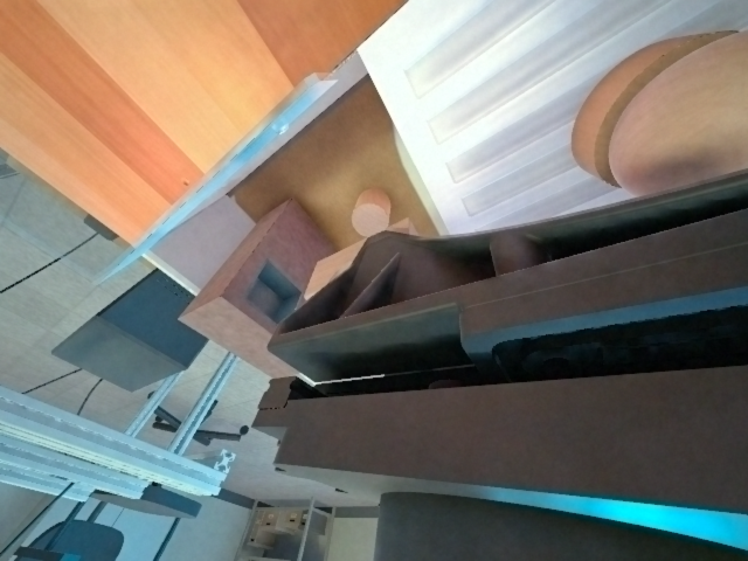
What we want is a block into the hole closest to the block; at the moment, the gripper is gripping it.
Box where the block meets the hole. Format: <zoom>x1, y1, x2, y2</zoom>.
<zoom>240, 230, 400, 390</zoom>
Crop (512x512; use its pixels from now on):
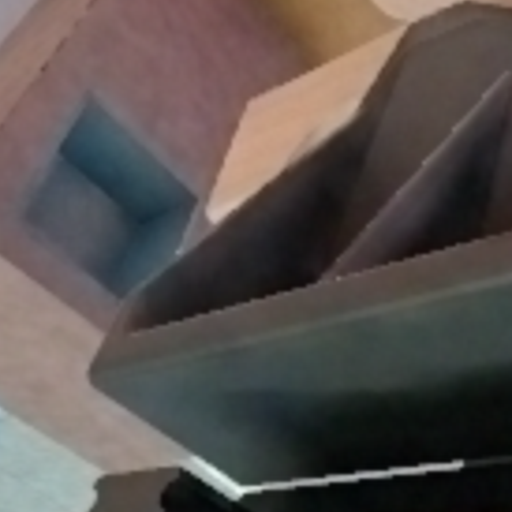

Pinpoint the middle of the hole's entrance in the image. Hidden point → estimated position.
(119, 206)

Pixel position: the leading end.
(276, 205)

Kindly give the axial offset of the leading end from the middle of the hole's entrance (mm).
32 mm

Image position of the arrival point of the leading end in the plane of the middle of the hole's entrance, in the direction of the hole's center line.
(152, 258)

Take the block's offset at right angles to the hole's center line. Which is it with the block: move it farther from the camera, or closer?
Move it closer to the camera, 2 mm.

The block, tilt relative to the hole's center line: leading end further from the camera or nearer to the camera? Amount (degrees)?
0°

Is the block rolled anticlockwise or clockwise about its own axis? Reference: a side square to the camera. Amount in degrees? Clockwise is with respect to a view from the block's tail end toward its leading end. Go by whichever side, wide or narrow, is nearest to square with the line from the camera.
Anticlockwise, 34°
